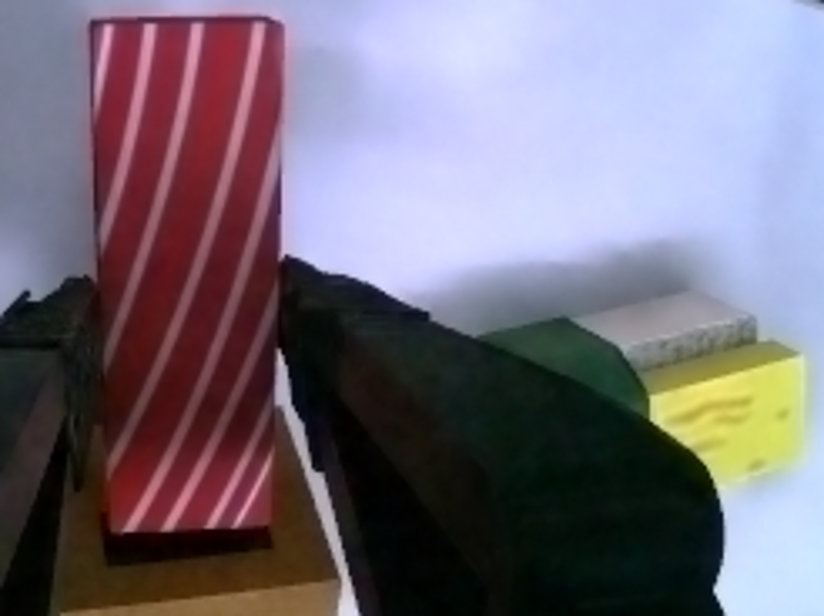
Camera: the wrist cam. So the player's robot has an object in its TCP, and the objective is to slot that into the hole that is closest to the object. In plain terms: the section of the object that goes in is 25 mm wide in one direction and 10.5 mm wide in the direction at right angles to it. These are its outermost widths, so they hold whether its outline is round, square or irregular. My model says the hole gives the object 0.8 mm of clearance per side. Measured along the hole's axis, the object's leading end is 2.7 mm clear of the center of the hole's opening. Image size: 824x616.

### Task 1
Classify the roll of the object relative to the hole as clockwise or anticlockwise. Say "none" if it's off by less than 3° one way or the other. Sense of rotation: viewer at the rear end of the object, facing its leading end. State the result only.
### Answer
none
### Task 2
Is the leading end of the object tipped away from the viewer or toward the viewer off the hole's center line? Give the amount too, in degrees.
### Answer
toward, 13.8°
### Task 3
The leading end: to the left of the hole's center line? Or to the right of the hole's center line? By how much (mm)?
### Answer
right, 0.2 mm
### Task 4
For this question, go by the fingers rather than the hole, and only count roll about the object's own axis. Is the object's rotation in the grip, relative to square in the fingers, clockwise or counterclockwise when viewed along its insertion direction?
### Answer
Counterclockwise
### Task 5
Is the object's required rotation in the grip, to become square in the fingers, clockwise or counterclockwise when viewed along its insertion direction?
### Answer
Clockwise
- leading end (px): (186, 515)
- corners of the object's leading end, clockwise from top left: (105, 502), (257, 492), (270, 527), (109, 538)
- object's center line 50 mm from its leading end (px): (186, 205)
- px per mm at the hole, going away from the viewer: 4.6
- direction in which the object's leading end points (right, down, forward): [0.01, 0.90, 0.43]
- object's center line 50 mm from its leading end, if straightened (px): (186, 241)
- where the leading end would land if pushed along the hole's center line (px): (186, 526)
